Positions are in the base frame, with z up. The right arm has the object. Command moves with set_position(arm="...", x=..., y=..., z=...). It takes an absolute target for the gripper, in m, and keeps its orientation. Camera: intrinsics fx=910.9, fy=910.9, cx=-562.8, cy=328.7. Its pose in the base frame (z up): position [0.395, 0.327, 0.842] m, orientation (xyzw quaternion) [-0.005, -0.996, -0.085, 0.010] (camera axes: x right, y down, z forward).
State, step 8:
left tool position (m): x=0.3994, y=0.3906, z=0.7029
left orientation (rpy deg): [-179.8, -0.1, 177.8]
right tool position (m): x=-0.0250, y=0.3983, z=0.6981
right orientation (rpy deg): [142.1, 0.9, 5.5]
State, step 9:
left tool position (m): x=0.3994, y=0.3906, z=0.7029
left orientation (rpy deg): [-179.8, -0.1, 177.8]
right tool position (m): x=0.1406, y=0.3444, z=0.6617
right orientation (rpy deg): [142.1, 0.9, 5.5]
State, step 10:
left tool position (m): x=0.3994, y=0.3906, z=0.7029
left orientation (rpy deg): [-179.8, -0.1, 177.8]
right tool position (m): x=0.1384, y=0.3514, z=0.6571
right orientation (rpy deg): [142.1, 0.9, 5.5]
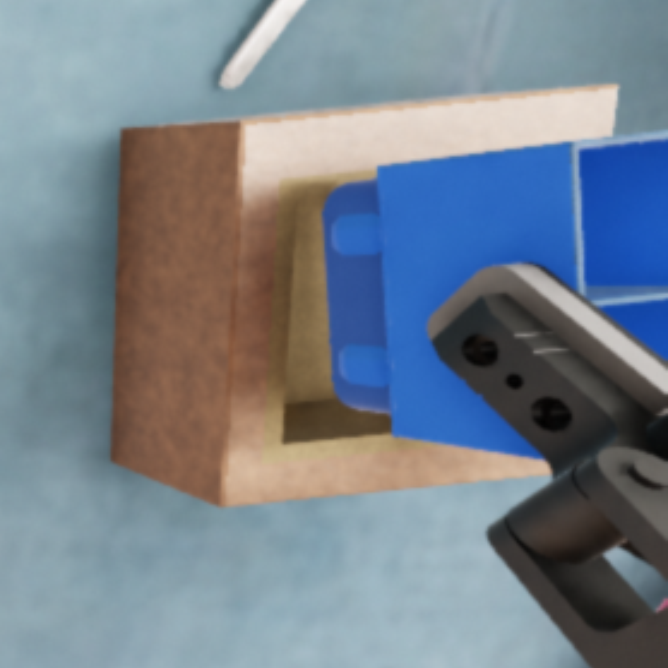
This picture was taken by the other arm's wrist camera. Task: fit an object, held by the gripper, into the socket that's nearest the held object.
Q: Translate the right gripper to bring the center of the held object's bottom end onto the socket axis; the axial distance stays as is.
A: set_position(arm="right", x=0.1297, y=0.3595, z=0.6571)
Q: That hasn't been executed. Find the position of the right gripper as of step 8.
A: x=-0.0250, y=0.3983, z=0.6981
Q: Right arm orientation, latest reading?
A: [142.1, 0.9, 5.5]
